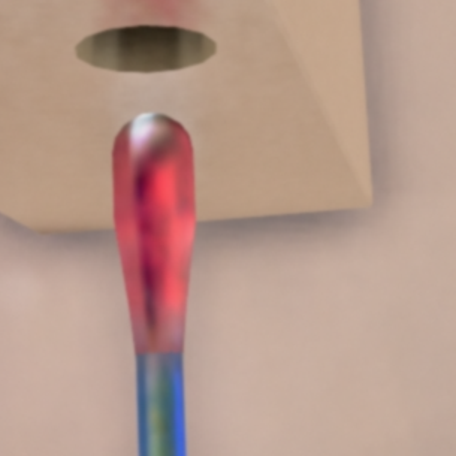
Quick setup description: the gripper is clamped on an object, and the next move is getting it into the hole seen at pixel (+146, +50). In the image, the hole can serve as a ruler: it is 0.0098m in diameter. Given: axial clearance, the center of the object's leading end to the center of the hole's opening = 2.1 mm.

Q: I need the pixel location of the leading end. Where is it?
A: (151, 114)
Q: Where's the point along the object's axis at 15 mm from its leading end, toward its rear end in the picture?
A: (158, 317)
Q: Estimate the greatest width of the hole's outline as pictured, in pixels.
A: 141
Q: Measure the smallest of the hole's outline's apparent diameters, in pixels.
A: 47
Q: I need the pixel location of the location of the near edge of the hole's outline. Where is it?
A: (145, 25)
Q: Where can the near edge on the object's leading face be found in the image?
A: (151, 104)
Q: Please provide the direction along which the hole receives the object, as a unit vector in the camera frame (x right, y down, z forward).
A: [-0.04, -0.97, 0.23]
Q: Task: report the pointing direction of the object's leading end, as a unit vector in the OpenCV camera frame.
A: [-0.04, -0.98, 0.22]
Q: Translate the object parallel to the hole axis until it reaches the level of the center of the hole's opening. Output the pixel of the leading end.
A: (150, 87)
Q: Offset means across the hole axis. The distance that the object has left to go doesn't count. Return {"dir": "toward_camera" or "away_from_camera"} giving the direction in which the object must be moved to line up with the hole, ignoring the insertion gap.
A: {"dir": "toward_camera"}
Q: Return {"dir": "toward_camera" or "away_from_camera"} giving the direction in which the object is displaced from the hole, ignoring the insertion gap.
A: {"dir": "away_from_camera"}
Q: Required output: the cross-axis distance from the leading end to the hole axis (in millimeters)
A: 8.4
